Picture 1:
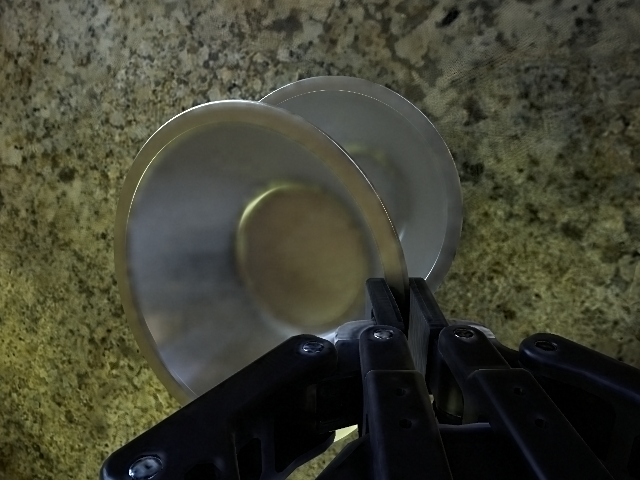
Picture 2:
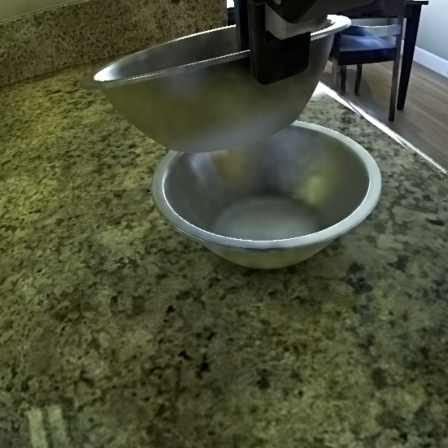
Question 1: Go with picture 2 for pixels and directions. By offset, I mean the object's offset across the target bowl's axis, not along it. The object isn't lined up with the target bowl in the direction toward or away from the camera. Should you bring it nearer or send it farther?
Farther
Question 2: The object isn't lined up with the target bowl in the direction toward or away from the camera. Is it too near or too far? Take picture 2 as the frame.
Too near
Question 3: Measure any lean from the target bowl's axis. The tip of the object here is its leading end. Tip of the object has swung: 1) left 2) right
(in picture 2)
2
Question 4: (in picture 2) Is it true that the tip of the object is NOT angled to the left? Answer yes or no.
yes
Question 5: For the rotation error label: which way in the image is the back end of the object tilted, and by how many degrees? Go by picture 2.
Left, 9°
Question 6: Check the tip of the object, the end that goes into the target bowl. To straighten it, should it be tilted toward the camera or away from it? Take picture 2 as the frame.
Away from it
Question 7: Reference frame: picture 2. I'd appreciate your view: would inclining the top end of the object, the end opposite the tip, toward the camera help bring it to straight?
Yes
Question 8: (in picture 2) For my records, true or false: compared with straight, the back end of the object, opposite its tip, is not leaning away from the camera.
False
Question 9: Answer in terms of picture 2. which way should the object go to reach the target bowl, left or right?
right
